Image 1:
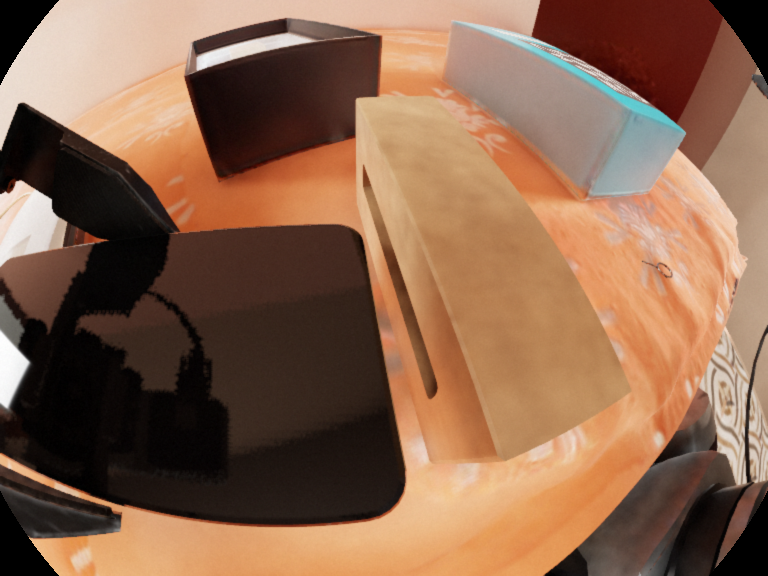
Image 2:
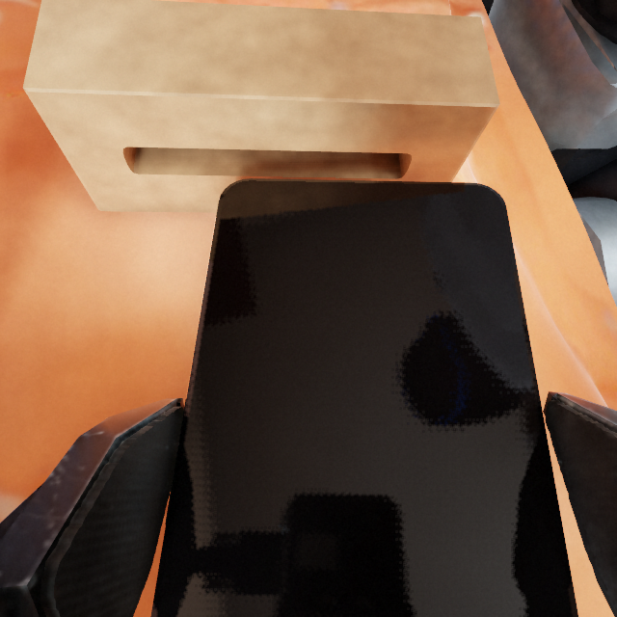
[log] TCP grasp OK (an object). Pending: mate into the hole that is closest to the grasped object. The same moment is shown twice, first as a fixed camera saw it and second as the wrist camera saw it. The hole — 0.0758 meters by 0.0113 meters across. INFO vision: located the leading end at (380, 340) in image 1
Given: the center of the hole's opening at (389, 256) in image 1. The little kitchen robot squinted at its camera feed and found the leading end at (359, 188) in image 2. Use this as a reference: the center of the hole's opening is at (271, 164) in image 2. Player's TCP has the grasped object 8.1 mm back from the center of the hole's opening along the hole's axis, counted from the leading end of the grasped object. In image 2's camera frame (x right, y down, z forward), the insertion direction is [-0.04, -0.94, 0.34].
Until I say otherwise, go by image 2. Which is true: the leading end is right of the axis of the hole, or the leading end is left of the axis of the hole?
right
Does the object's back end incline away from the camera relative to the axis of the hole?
no
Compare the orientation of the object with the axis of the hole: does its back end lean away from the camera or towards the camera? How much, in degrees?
towards, 6.4 deg
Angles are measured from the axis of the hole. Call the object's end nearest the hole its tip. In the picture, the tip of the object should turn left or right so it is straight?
left
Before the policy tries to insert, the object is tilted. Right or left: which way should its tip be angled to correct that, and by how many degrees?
Left, 4.4 degrees
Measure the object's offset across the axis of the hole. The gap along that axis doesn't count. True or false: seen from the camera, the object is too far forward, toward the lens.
False
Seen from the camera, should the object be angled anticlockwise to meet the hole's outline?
No
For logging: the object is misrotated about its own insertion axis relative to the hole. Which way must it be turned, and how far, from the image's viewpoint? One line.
clockwise 6.1 degrees
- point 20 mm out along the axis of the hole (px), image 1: (314, 269)
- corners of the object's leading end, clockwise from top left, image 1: (363, 228), (414, 495), (405, 496), (361, 249)
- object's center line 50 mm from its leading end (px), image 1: (164, 347)
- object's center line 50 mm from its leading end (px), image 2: (360, 368)
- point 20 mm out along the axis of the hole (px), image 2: (271, 229)
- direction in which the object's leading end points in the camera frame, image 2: [0.05, -0.90, 0.44]
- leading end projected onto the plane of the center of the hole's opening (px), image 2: (357, 162)
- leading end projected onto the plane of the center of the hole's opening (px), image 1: (415, 333)
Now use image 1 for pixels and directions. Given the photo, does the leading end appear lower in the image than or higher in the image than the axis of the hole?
lower
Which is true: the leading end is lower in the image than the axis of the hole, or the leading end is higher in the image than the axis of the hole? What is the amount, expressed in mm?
lower, 19.3 mm
